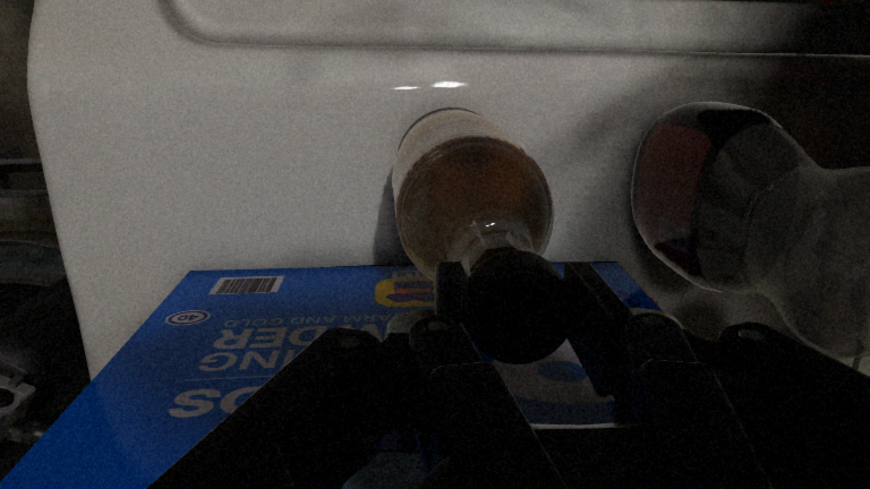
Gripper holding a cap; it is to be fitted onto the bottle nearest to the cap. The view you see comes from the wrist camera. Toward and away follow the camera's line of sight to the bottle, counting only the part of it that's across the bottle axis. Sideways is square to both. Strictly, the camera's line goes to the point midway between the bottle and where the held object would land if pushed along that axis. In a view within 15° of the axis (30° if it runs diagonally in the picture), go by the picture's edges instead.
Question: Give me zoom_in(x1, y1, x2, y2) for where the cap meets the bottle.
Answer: zoom_in(410, 180, 580, 350)
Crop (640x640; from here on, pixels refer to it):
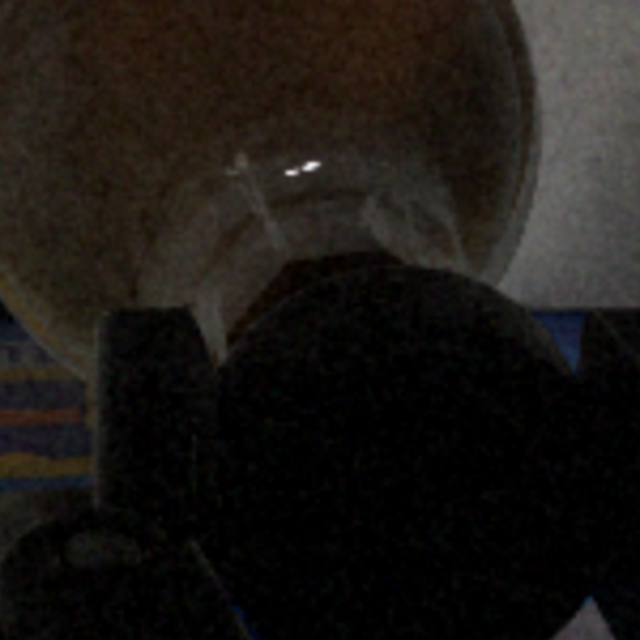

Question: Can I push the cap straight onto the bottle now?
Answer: No. Move the cap 2.2 mm away from the viewer. Then push it straight on.

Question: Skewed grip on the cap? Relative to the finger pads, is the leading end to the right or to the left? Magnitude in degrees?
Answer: Left, 1.2 deg

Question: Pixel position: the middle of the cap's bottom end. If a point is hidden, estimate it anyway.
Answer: [388, 447]

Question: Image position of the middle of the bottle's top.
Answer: [347, 364]

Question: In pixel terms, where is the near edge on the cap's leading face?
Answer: [314, 280]

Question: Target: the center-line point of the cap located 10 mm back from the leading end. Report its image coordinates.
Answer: [412, 503]

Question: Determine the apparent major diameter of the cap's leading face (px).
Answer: 392 px

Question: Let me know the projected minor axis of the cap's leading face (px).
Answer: 352 px

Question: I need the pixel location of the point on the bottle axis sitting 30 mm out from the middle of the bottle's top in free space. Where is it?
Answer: [417, 523]

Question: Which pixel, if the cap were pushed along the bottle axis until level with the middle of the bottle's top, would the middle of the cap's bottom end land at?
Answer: [341, 341]
